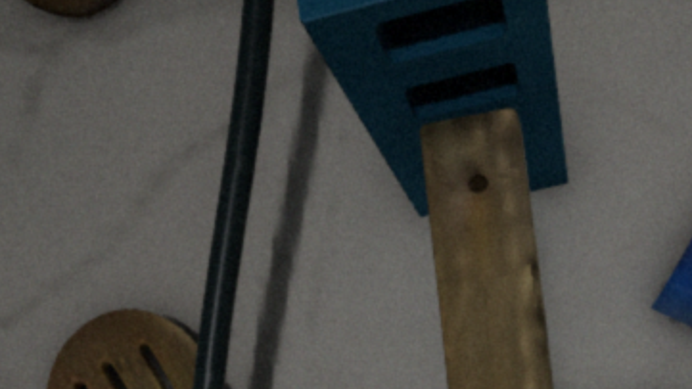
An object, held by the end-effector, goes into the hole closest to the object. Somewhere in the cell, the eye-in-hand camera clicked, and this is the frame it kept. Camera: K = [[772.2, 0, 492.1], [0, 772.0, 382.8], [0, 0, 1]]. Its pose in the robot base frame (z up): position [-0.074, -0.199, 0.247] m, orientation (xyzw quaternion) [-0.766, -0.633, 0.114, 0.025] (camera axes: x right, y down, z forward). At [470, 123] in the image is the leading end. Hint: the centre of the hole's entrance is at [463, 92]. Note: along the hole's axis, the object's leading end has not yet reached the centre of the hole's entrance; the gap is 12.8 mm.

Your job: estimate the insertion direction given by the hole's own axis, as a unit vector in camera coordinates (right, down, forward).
[-0.17, -0.96, 0.21]
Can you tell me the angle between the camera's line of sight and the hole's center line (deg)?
57
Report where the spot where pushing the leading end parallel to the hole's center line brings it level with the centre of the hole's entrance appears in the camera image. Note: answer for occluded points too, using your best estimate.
[461, 77]
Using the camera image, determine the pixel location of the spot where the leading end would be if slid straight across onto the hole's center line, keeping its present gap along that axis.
[471, 136]
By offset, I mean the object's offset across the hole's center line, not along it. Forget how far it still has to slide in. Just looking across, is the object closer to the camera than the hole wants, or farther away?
closer
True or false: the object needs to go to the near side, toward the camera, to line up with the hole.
False
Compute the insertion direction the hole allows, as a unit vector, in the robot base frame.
[-1.00, 0.00, 0.00]
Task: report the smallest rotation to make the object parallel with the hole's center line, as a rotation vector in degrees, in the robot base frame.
[0, 1, 3]
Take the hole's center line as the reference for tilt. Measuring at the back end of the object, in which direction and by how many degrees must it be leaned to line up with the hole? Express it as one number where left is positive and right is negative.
-4°
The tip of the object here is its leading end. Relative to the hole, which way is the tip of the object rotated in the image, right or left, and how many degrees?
Right, 4 degrees
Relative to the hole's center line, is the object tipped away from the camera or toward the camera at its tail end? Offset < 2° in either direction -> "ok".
ok
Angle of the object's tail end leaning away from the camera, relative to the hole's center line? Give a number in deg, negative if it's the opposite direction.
-1
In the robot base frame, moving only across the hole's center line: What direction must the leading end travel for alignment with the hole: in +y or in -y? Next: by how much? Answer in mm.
0.7 mm -y
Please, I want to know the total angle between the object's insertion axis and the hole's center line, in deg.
4
